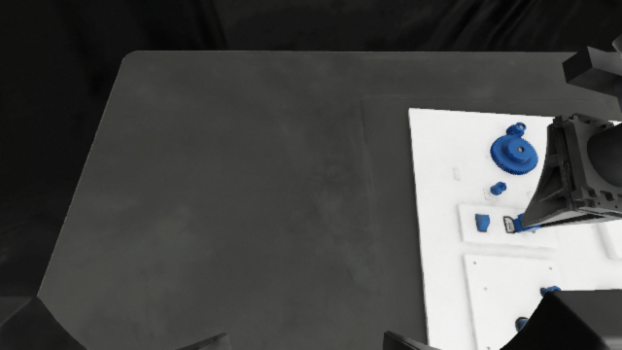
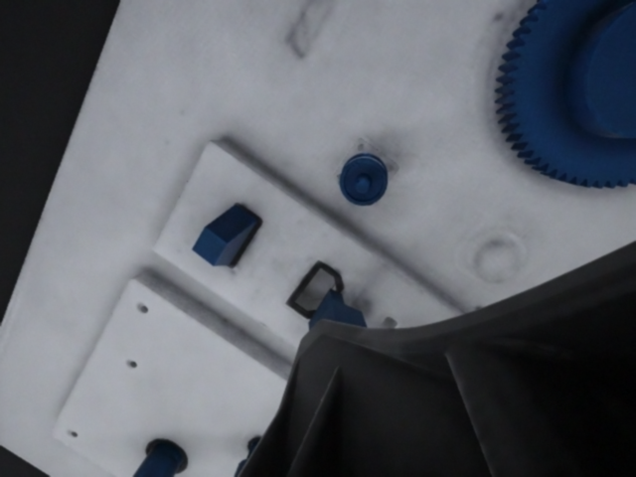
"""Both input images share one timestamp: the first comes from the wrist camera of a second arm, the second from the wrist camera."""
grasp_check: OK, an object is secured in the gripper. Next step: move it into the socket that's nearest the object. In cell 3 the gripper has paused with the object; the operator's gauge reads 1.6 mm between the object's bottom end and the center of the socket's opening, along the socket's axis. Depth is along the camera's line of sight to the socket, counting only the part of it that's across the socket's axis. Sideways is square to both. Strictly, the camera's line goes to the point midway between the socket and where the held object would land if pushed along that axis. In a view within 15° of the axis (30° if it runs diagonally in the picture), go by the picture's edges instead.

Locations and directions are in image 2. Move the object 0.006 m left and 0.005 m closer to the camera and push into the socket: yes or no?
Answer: No. Tilt the object's tail end 13° left, pivoting on its leading end. Then make that move, and guide it straight in.
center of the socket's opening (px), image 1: (510, 224)
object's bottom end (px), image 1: (516, 226)
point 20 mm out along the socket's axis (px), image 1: (519, 219)
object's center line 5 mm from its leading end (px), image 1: (519, 225)
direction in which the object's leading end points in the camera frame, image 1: [-0.24, 0.48, 0.85]
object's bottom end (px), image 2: (328, 310)
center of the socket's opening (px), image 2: (317, 292)
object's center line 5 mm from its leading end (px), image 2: (329, 317)
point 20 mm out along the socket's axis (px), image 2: (308, 320)
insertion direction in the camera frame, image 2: [0.15, -0.30, 0.94]
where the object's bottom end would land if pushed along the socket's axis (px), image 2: (328, 307)
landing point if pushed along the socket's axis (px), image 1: (515, 227)
